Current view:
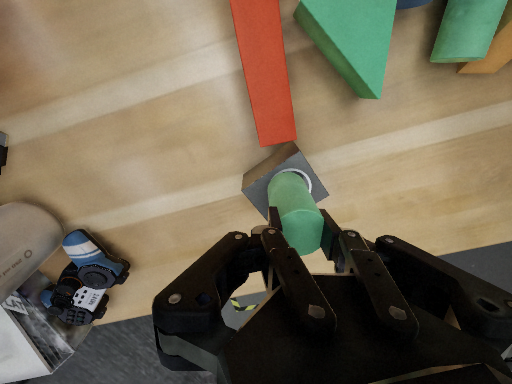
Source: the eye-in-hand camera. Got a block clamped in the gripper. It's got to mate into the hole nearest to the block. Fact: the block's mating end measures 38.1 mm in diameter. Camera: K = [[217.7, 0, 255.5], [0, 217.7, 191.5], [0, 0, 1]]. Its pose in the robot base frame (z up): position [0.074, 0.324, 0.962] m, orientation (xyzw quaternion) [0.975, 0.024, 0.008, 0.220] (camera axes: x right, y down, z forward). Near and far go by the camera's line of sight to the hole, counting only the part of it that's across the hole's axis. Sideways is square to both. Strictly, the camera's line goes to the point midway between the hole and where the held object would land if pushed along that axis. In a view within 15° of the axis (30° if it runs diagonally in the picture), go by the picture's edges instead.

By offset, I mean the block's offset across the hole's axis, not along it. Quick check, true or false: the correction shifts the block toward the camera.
False
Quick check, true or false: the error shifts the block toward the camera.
True
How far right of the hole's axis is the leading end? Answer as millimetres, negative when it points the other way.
-3.5
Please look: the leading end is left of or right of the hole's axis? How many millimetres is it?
3.5 mm left
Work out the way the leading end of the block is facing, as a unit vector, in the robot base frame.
[0.01, 0.00, -1.00]
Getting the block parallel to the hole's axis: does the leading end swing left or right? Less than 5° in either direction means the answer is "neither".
neither
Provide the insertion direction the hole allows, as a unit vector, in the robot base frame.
[0.00, 0.00, -1.00]
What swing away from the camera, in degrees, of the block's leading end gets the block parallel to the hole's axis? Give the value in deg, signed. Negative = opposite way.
0
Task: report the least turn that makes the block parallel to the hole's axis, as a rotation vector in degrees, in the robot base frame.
[0, 0, 0]
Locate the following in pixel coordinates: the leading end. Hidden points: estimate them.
(286, 189)
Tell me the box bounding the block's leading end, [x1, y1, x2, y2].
[267, 171, 305, 206]
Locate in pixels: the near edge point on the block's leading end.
(280, 172)
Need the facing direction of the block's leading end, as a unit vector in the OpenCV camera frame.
[0.00, -0.43, 0.90]
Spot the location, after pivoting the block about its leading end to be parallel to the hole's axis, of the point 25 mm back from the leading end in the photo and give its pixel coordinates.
(290, 201)
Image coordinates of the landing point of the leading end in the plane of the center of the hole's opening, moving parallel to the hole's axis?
(286, 188)
